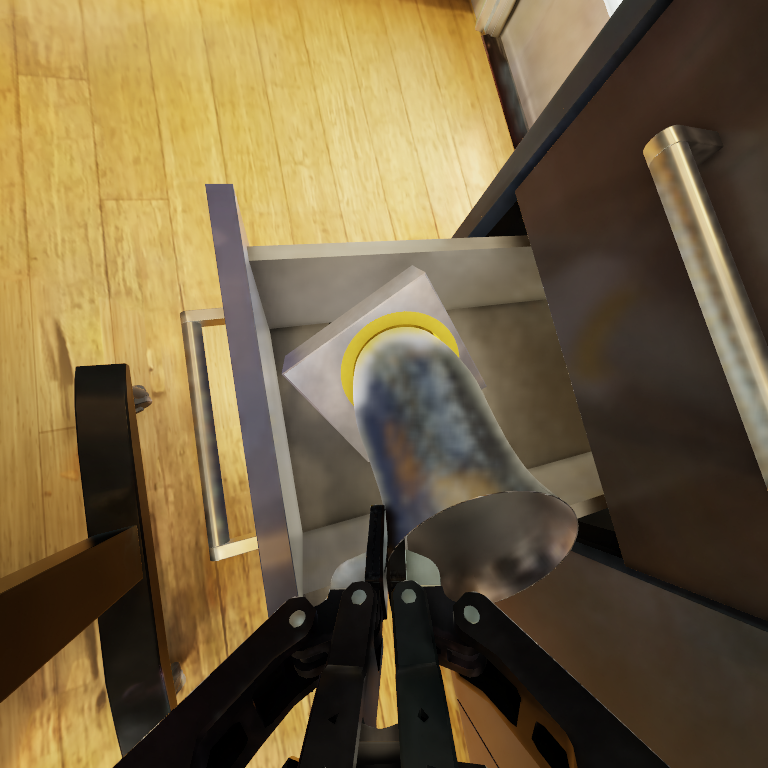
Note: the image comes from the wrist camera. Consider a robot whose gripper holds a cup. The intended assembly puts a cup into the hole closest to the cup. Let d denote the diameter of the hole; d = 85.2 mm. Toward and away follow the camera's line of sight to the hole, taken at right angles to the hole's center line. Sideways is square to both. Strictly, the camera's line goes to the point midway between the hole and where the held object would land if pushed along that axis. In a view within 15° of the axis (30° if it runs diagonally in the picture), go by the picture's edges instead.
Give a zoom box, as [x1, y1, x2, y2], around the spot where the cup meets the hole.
[200, 270, 550, 620]
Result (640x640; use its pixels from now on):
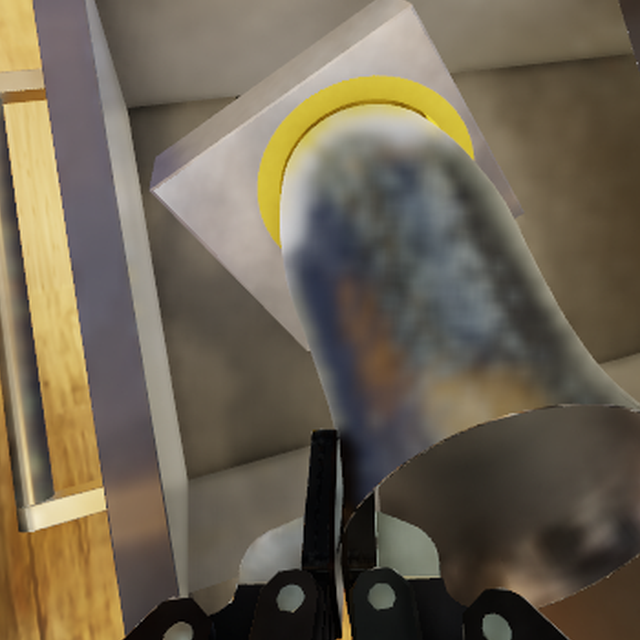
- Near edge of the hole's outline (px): [328, 112]
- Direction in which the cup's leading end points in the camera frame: [-0.15, -0.51, 0.85]
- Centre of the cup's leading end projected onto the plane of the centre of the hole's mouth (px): [362, 173]
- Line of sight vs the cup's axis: 31°
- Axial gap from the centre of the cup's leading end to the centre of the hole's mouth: 14 mm
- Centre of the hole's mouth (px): [368, 185]
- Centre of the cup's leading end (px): [369, 185]

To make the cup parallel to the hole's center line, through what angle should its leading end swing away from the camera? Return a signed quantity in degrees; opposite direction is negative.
1

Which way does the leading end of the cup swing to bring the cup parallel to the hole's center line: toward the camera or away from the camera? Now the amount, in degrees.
Away, 1°

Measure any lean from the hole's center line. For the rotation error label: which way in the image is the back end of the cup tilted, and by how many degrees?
Left, 3°

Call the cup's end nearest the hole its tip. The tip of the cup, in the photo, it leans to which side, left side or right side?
right
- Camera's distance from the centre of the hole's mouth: 27.7 cm
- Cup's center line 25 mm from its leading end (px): [381, 214]

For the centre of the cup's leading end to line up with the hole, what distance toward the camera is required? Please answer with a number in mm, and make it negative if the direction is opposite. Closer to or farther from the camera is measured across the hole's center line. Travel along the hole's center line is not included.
-8

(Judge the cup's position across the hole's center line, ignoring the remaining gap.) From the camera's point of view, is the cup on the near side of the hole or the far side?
The near side.
